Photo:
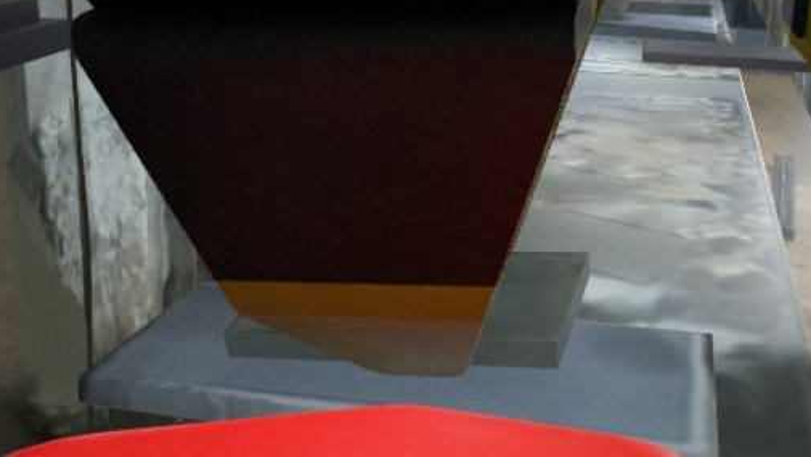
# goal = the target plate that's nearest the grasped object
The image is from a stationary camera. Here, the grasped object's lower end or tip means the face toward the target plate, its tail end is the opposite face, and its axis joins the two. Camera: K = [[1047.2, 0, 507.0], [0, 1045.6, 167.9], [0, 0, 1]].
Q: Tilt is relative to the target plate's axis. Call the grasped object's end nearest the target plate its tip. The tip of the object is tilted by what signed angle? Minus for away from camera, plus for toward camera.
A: -4°
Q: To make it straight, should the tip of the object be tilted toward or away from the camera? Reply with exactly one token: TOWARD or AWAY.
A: TOWARD
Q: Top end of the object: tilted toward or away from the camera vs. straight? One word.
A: toward
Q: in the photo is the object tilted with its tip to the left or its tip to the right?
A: right
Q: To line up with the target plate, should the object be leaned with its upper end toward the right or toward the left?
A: Its upper end should be leaned toward the right.
